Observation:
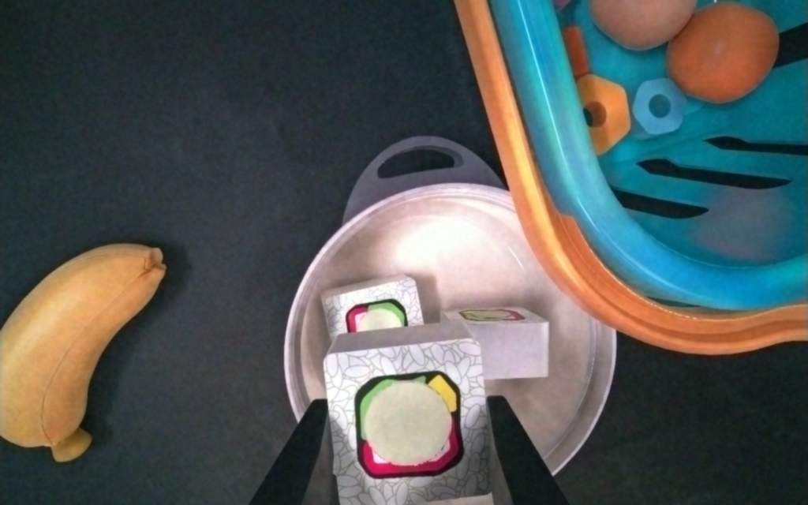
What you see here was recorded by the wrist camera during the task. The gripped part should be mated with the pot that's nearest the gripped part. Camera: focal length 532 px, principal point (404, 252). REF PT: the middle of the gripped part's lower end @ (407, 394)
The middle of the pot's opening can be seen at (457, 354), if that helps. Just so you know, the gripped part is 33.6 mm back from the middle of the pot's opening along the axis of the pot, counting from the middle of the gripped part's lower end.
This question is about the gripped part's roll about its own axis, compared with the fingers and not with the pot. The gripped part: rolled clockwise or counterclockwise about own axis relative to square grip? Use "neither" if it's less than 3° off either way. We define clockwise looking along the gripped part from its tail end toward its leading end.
Counterclockwise
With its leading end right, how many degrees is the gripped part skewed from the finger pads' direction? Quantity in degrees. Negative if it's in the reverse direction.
-3
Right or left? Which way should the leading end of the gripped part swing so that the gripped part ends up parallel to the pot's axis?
Left
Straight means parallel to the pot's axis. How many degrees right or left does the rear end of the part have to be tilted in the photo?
7° right.
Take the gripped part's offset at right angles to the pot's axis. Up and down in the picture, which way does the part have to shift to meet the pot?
Up
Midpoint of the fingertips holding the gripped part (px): (401, 408)
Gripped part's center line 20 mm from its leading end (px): (409, 422)
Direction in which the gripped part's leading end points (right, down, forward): [-0.02, -0.07, 1.00]
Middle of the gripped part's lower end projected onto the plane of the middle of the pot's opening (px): (393, 359)
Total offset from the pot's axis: 22 mm
